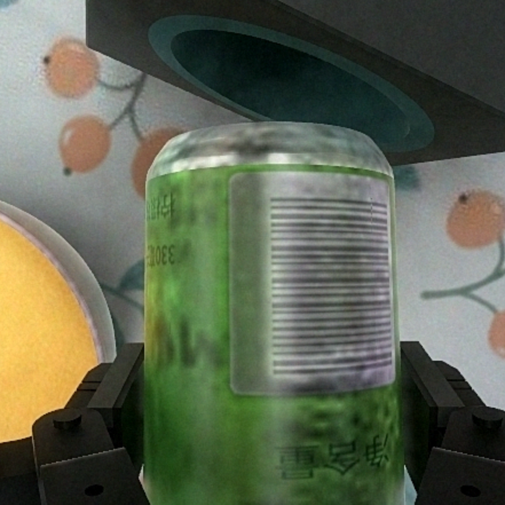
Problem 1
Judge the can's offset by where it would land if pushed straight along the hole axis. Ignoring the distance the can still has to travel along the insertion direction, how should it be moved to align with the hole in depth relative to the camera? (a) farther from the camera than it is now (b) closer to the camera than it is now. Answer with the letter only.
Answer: b

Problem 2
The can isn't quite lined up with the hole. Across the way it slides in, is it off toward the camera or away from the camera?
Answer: away

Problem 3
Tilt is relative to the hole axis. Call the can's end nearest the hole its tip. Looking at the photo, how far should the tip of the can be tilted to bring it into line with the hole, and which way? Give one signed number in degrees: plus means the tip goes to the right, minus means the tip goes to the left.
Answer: 21.3°

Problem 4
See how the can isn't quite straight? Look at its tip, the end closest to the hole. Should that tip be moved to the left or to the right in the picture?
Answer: Right

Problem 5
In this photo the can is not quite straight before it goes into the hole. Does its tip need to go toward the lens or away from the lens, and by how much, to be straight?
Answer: Toward the lens, 1.9°
